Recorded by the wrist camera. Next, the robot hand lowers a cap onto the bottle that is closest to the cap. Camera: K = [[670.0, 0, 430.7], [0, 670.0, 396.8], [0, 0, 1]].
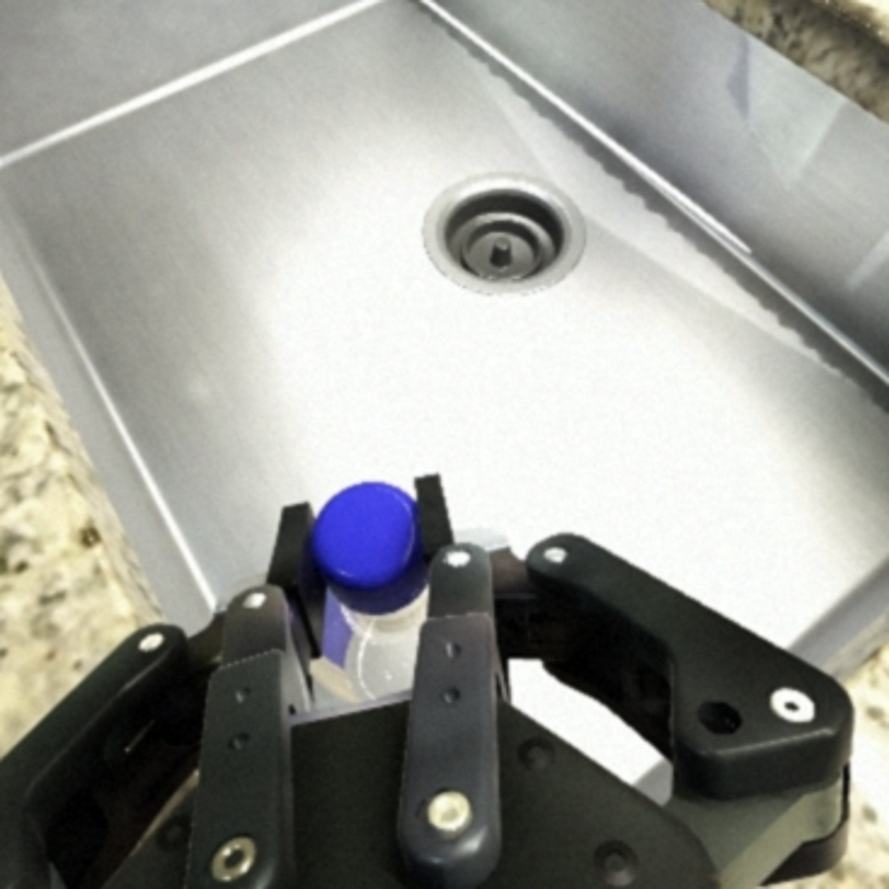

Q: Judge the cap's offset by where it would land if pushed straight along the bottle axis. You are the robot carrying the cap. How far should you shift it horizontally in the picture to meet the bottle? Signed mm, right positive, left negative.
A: +1 mm
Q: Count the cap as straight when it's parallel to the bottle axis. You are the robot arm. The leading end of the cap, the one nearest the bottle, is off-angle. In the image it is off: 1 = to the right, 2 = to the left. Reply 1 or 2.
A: 1
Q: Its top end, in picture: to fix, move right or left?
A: right
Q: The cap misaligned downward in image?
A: No
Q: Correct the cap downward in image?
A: Yes
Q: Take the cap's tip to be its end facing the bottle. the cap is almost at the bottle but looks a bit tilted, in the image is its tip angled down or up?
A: its tip is angled down.
